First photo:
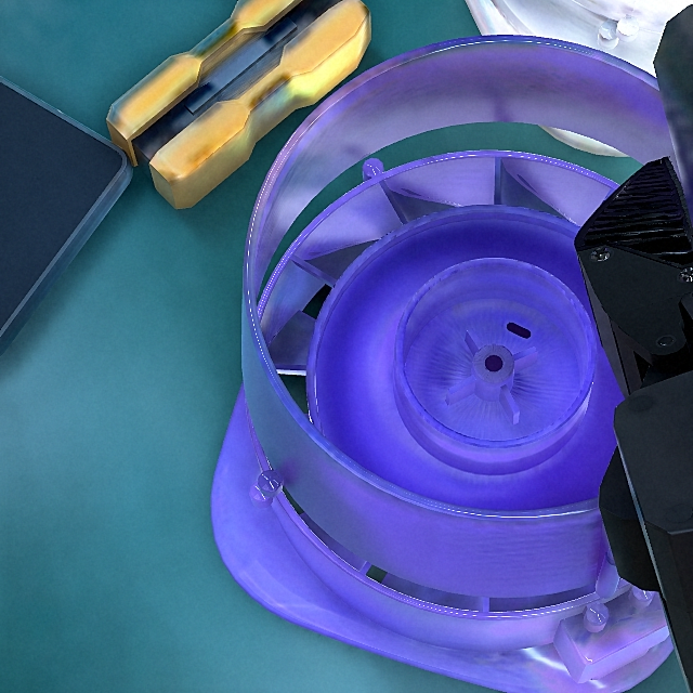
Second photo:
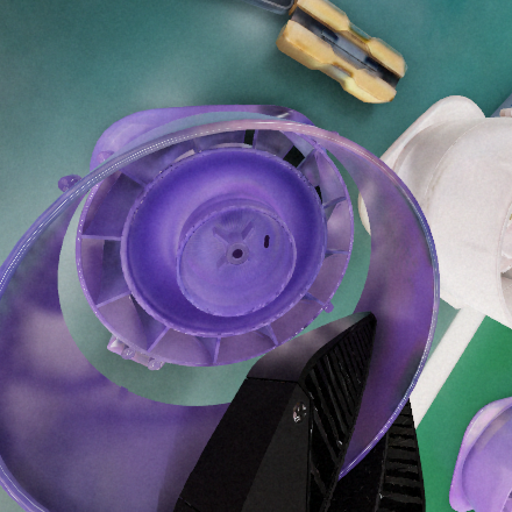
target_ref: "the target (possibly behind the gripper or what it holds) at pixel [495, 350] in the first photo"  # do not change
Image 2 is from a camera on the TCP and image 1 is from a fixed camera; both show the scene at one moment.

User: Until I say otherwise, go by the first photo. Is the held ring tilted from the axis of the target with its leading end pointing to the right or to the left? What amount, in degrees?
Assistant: Right, 0.8 degrees
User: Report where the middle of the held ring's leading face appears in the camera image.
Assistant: x=499, y=345
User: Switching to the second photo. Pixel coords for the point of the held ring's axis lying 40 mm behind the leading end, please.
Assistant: x=260, y=324
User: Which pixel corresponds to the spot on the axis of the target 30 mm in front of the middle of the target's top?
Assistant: x=249, y=300
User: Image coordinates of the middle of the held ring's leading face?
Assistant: x=242, y=267
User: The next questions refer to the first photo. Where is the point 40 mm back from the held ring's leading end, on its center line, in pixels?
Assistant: x=506, y=281
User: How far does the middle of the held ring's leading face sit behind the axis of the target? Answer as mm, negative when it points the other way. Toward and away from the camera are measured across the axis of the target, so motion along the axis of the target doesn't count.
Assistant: 0
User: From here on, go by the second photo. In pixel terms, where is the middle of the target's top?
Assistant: x=239, y=262
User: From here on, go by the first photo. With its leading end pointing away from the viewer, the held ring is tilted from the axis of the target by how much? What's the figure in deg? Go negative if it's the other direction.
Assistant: -1.4
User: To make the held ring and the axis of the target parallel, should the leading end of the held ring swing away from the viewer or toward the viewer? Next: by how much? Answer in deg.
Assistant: Away, 1.4 degrees
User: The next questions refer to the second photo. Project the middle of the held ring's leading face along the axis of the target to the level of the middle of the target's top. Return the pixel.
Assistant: x=241, y=264
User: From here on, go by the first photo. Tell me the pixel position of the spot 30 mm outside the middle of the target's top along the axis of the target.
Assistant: x=501, y=307
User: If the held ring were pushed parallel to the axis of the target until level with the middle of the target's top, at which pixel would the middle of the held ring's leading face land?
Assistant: x=499, y=350
